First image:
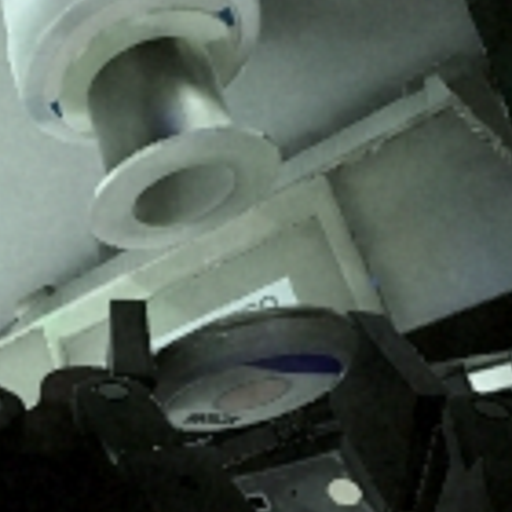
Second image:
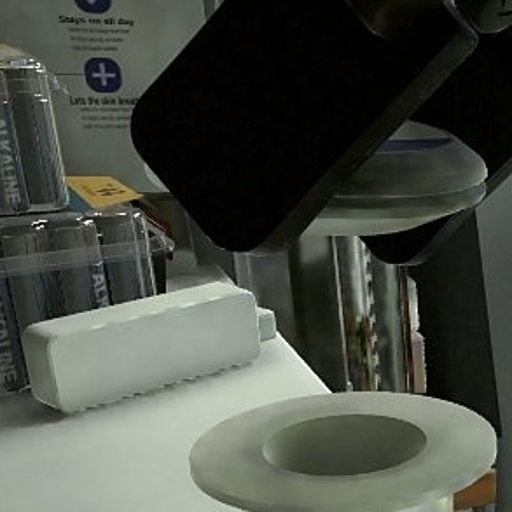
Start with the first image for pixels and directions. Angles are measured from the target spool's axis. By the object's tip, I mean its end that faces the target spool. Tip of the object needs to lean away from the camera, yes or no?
No
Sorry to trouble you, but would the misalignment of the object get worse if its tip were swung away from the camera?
Yes
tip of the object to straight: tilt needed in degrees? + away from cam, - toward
-5.5°
